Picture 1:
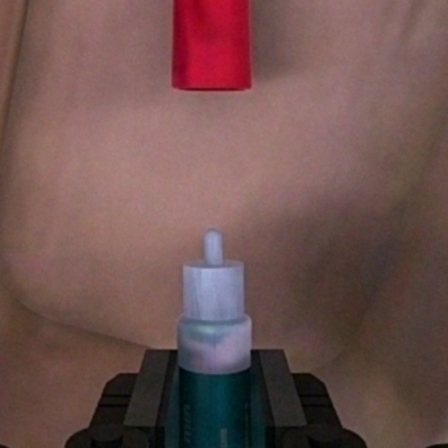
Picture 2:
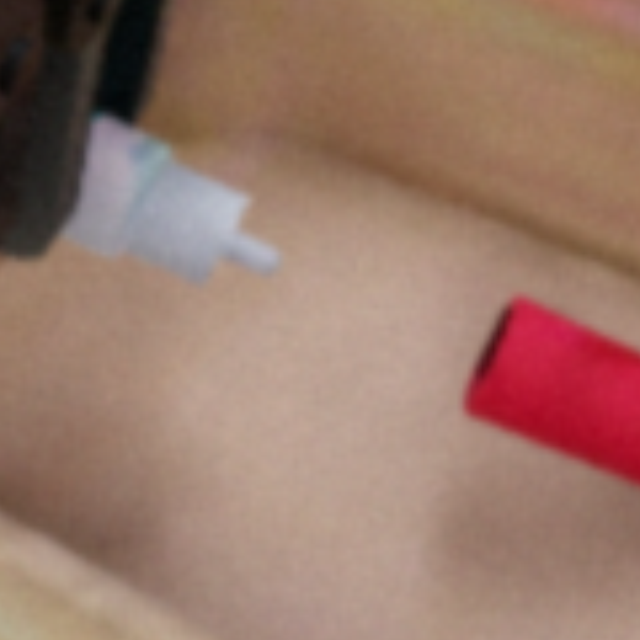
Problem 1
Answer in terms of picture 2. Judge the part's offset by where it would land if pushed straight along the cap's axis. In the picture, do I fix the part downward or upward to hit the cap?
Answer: Fix it upward in the picture.
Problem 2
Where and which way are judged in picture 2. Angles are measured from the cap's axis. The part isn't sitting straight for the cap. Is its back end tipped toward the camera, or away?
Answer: Toward
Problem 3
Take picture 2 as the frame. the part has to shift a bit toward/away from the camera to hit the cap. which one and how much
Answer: toward, 1.2 mm
